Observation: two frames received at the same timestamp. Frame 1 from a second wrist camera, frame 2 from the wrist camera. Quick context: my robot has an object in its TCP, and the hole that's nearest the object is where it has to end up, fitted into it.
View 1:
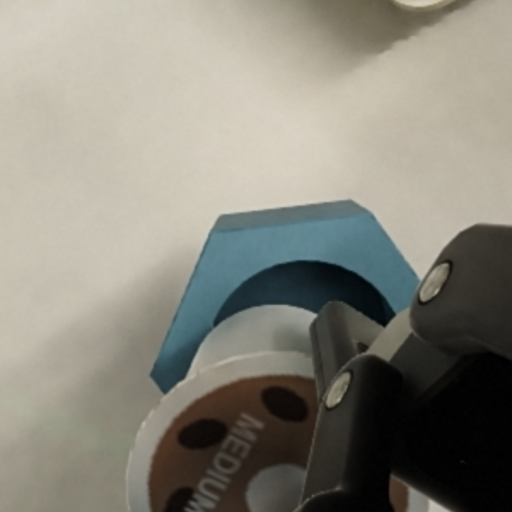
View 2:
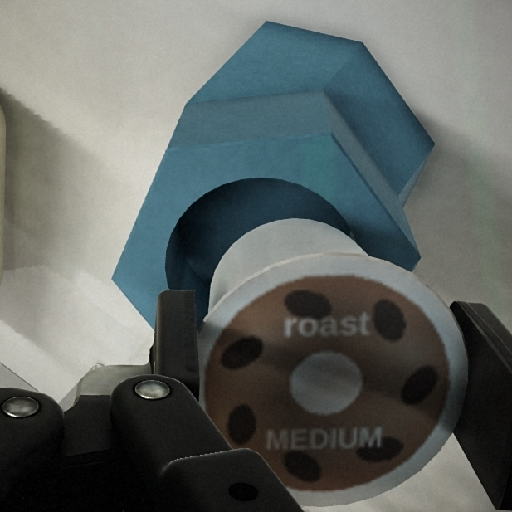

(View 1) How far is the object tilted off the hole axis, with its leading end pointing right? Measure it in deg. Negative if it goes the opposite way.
+1
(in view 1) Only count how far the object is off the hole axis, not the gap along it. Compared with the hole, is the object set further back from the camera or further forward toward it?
Further back
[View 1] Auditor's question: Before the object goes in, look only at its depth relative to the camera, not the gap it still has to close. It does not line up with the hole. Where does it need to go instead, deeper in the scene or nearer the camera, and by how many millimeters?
Nearer the camera, 3.0 mm
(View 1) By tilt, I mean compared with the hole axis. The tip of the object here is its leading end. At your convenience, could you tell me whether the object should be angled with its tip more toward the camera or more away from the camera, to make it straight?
Away
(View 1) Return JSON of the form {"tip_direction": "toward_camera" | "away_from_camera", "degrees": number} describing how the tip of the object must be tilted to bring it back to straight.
{"tip_direction": "away_from_camera", "degrees": 8}
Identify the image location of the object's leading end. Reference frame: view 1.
(275, 380)
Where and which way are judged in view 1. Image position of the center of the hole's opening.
(305, 358)
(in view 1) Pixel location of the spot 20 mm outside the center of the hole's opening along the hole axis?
(311, 385)
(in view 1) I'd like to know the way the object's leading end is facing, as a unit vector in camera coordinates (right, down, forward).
[0.01, -0.30, 0.95]
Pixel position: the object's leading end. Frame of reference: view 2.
(290, 293)
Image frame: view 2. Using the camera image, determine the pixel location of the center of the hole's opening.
(260, 269)
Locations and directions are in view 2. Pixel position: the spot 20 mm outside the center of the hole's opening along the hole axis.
(258, 309)
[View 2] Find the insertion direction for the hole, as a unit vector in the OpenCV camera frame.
[0.15, -0.40, 0.91]
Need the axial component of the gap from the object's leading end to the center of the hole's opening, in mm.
3.8 mm
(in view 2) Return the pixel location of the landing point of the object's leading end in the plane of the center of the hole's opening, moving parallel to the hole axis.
(290, 286)
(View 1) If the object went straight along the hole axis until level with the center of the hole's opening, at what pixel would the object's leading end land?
(275, 375)
